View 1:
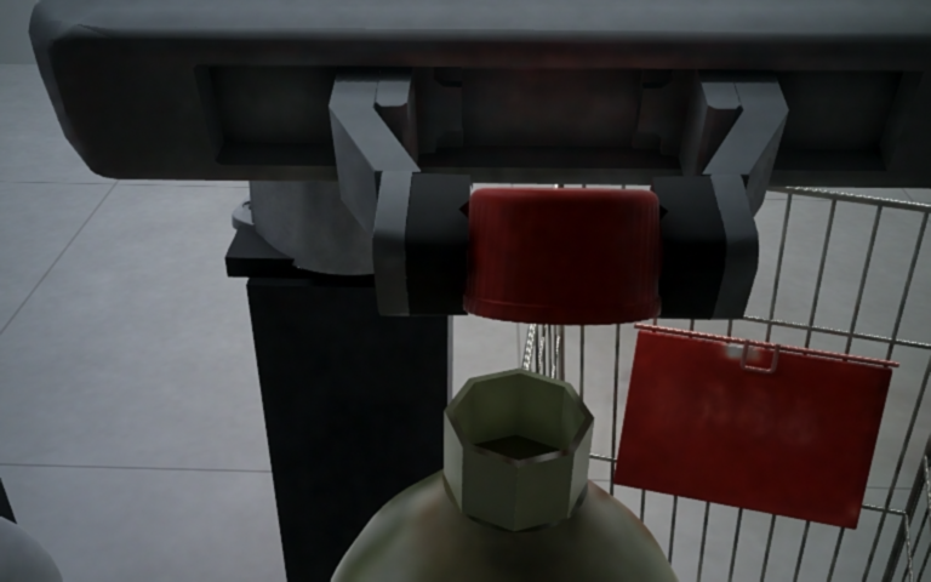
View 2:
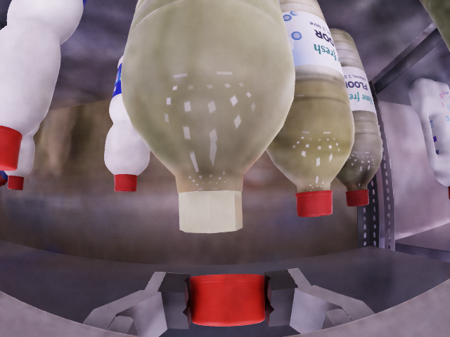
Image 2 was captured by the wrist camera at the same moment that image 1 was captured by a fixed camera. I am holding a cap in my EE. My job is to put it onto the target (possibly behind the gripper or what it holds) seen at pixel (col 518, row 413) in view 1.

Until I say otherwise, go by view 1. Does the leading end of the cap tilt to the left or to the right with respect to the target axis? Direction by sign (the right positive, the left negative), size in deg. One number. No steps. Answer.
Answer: 3
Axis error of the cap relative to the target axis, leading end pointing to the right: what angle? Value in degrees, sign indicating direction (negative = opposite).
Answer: 3
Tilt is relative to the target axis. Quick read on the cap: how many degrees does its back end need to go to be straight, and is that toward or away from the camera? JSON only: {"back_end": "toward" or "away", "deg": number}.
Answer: {"back_end": "toward", "deg": 26}
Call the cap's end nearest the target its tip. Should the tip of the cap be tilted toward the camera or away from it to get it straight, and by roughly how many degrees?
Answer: Away from the camera, 26°
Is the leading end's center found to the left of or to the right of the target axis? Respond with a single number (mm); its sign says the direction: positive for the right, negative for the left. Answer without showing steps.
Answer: 5.7
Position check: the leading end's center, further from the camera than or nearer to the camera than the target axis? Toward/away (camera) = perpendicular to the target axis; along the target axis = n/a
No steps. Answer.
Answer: further
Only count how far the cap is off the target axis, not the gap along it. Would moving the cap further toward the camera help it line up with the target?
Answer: Yes
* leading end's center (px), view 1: (560, 310)
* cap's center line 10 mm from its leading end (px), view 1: (562, 246)
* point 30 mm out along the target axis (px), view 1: (526, 263)
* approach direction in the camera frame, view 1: [-0.01, 0.84, 0.54]
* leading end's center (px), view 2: (227, 278)
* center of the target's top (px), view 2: (210, 229)
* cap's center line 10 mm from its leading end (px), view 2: (227, 302)
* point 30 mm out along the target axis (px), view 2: (213, 297)
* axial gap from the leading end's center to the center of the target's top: 21.4 mm
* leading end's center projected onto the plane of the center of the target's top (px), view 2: (225, 228)
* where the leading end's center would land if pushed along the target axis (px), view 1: (552, 413)
